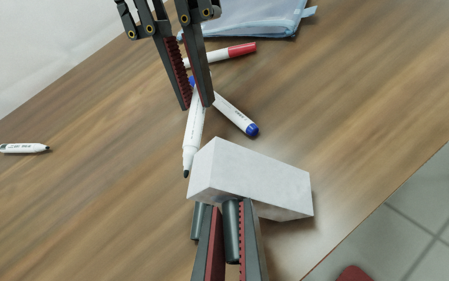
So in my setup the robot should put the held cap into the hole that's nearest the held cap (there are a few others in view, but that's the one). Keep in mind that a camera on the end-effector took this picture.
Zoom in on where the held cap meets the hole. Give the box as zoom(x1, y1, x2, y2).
zoom(170, 161, 290, 281)
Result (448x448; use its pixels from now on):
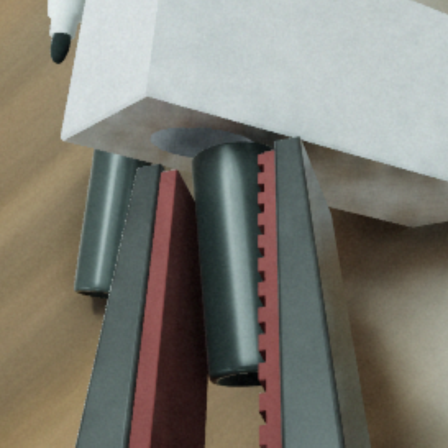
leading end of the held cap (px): (234, 158)
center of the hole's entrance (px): (203, 144)
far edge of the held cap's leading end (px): (233, 175)
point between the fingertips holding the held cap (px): (235, 208)
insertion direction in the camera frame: [0.09, -0.85, 0.51]
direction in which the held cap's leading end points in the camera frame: [-0.06, -0.79, 0.61]
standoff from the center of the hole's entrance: 2 mm
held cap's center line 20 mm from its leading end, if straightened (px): (226, 270)
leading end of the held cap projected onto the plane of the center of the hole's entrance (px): (235, 146)
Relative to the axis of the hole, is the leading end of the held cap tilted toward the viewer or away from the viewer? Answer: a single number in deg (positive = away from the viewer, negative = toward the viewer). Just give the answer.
+7
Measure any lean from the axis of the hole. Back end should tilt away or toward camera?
away
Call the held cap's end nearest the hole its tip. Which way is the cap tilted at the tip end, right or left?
Left
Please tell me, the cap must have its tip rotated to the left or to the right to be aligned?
To the right.
